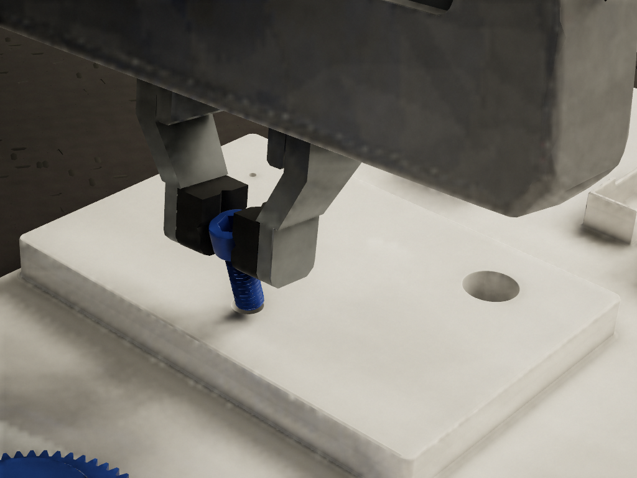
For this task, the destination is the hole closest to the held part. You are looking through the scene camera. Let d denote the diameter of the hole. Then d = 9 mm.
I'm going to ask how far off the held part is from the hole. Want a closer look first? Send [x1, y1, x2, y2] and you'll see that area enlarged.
[190, 240, 290, 340]
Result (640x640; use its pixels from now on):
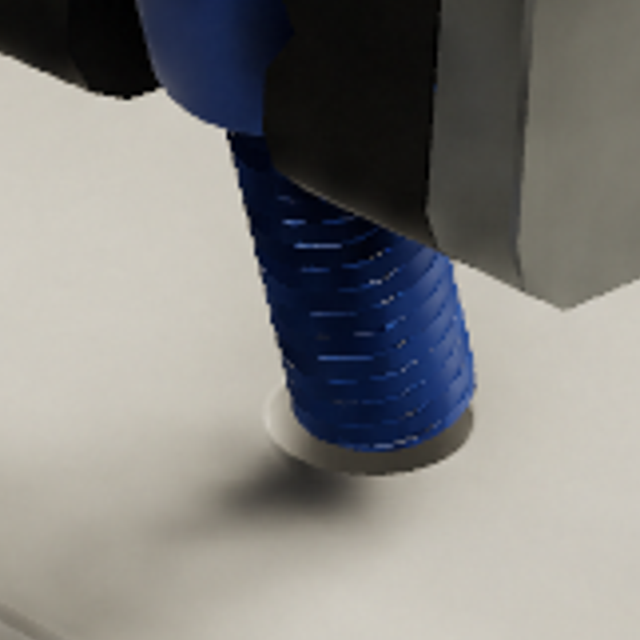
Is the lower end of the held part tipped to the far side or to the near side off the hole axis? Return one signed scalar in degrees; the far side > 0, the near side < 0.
+9
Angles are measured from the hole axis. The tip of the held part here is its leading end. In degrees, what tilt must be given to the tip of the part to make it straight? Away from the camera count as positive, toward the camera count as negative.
-9°
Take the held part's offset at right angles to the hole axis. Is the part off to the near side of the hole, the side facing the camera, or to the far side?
near
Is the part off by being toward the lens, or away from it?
Toward the lens, 3.9 mm.
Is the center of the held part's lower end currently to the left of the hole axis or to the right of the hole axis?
Right
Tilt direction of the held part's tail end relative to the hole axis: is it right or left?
Left
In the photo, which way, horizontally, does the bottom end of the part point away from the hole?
Right
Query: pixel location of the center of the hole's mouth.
[369, 415]
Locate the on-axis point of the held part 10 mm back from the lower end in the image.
[345, 223]
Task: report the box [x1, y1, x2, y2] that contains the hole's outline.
[268, 360, 471, 472]
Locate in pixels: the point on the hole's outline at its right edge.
[471, 418]
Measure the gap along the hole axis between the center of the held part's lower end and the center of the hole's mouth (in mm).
3.7 mm
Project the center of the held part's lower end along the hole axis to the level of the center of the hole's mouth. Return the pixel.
[383, 465]
